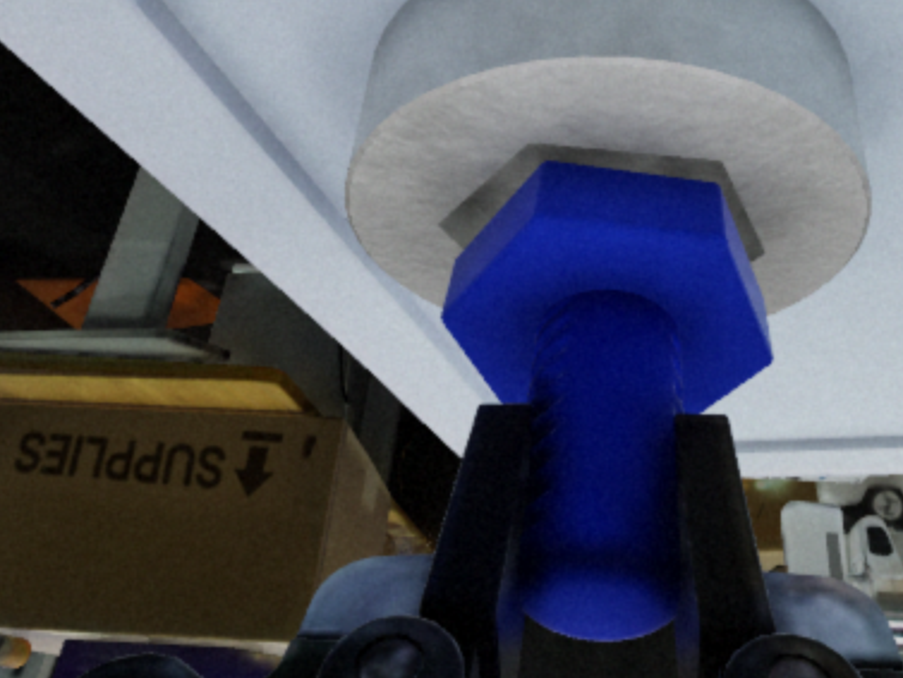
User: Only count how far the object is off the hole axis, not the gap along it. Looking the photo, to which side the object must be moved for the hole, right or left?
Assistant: Left
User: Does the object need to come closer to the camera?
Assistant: No.
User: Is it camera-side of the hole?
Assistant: Yes.
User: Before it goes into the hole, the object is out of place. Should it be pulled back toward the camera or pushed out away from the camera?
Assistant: Pushed out
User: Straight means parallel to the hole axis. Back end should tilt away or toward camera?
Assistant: away
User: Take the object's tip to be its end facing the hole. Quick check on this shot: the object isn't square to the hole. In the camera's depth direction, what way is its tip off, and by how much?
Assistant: Away from the camera, 19°
